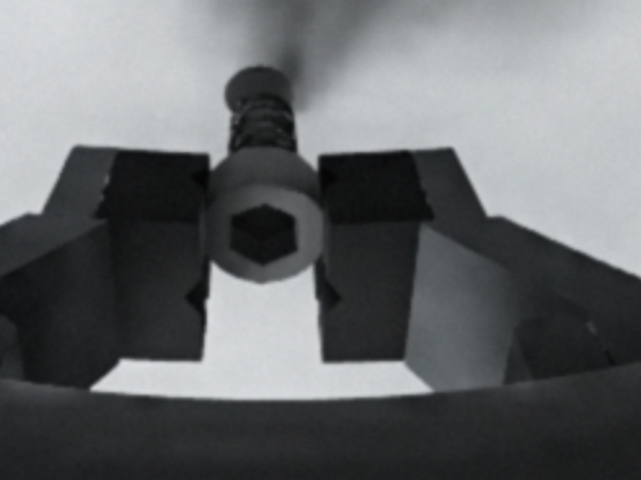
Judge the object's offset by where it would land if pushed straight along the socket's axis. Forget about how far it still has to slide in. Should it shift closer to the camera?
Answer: Yes
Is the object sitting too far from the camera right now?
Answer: Yes
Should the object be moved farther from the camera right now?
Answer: No
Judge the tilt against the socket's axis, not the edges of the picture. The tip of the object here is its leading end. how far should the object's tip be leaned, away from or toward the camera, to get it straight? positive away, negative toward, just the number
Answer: -9°
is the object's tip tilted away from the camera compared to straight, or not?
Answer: yes
